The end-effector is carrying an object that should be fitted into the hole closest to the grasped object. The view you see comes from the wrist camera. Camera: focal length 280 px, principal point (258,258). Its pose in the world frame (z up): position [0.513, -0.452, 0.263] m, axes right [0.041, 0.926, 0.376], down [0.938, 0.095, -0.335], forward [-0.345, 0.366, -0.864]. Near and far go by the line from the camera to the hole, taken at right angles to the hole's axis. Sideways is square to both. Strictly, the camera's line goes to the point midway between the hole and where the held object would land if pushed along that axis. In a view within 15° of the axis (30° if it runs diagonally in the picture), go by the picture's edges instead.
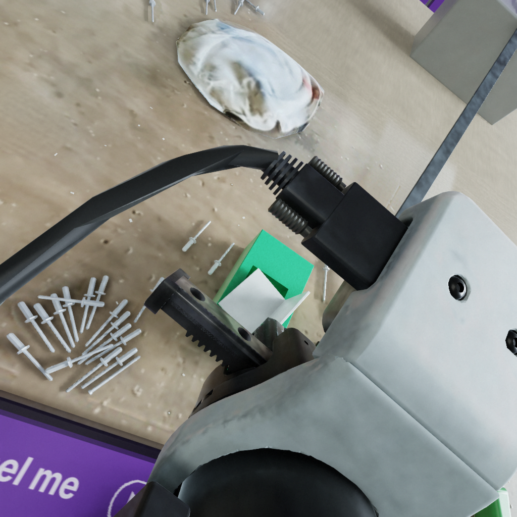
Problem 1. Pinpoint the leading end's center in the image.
(253,302)

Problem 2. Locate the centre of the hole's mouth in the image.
(259,299)

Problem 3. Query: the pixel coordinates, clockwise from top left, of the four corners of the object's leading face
(217,303), (257,268), (285,302), (249,340)

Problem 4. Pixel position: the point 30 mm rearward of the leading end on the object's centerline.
(271,294)

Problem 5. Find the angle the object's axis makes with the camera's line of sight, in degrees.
25.1°

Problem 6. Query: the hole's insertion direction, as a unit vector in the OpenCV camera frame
[-0.38, 0.33, 0.86]

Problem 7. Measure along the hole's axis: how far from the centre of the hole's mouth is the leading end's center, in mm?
4 mm

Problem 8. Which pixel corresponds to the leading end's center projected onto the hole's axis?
(261,298)

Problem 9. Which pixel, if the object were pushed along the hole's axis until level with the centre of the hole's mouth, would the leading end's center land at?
(251,303)

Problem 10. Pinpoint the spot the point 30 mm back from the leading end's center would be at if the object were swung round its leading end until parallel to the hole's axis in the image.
(270,293)

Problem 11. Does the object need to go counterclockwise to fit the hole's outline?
Yes

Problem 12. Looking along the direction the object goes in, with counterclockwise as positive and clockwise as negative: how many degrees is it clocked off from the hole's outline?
-16.8°

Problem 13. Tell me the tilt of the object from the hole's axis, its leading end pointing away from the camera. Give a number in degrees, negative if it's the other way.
-0.9

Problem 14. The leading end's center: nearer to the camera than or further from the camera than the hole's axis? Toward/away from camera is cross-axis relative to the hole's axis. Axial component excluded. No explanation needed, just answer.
Nearer

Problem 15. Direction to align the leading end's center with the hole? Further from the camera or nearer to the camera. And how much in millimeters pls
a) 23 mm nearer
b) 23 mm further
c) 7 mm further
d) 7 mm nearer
c

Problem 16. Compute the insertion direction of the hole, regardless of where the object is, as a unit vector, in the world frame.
[0.00, 0.00, -1.00]

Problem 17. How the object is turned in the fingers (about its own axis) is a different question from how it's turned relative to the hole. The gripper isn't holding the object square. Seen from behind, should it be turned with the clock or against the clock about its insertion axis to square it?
It should be turned against the clock.

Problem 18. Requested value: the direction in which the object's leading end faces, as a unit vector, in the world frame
[-0.01, -0.02, -1.00]

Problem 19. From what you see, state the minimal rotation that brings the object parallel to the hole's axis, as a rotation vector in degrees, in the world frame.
[1, -1, 0]
